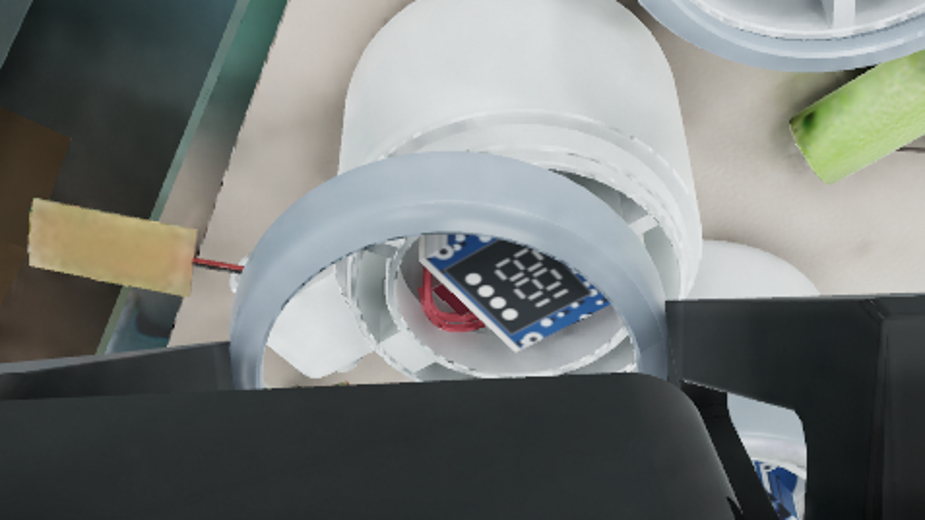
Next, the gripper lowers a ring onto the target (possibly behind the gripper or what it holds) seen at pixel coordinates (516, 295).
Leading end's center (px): (447, 340)
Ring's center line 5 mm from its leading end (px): (447, 363)
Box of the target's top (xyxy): [348, 162, 687, 405]
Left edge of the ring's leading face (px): (233, 346)
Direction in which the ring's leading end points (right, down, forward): [0.04, -0.59, 0.81]
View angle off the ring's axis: 38 degrees

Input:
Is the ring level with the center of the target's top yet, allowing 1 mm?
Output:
No
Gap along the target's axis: 17.8 mm
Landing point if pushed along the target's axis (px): (448, 254)

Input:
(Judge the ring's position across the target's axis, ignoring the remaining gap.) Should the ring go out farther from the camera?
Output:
Yes

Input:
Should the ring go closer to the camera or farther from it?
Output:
Farther

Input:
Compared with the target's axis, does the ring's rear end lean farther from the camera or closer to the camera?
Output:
Closer

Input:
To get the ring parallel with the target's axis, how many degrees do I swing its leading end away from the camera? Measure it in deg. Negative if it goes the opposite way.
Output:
-8

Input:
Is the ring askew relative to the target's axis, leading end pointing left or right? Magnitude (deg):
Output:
Left, 1 degree
